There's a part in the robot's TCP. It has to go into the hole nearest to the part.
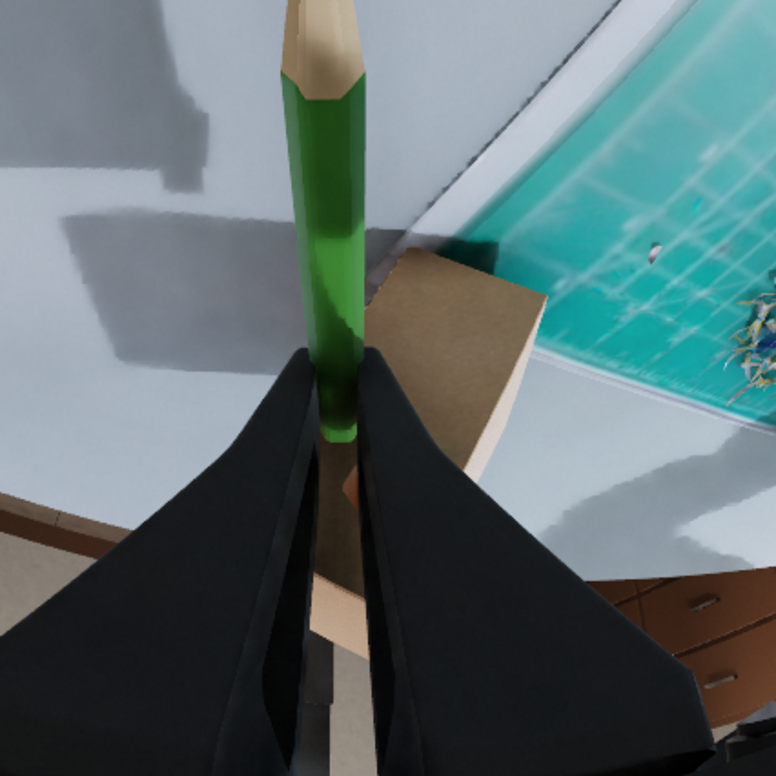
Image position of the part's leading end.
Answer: [339, 424]

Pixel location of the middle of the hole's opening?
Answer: [373, 487]

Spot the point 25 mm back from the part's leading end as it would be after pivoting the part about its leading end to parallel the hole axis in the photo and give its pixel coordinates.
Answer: [336, 344]

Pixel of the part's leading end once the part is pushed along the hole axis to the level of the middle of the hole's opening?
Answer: [340, 447]

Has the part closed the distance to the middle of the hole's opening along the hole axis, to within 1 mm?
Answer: No

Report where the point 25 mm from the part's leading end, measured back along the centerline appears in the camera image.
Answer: [336, 354]

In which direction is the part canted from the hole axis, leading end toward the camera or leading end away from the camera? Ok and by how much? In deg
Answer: 4° away

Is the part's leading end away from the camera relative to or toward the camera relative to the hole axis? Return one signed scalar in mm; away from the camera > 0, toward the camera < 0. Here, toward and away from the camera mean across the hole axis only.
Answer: 8.2
